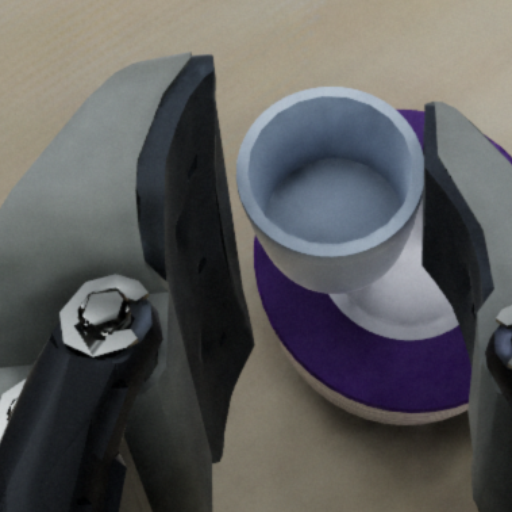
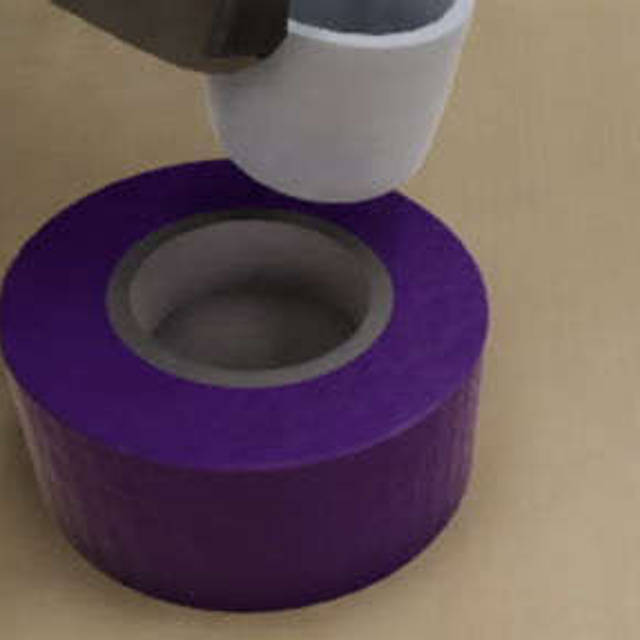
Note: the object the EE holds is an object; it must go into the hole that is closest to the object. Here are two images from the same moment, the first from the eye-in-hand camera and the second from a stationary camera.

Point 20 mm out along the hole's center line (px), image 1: (409,216)
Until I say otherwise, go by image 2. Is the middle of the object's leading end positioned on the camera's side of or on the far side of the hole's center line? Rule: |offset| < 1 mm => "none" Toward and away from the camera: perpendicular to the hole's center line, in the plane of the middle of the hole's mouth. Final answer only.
Far side
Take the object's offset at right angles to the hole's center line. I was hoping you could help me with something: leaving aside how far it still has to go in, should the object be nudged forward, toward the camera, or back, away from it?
forward
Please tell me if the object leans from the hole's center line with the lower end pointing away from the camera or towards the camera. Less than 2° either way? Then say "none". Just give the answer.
Away
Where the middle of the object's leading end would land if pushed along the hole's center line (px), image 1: (336,249)
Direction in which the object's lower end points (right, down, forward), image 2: [-0.26, 0.61, 0.75]
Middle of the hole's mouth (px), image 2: (253,290)
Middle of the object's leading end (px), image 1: (334,226)
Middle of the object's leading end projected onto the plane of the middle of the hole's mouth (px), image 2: (322,242)
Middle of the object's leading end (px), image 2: (320,138)
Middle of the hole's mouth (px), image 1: (403,247)
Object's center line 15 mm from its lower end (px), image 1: (331,188)
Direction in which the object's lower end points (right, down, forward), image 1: [0.09, 0.59, 0.80]
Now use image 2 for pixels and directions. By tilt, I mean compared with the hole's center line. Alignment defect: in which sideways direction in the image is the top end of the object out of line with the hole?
Right
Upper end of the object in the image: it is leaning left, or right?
right
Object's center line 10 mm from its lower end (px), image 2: (327,67)
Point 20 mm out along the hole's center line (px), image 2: (242,150)
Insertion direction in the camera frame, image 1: [0.08, 0.48, 0.87]
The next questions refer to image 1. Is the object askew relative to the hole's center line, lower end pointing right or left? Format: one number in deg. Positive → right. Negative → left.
0
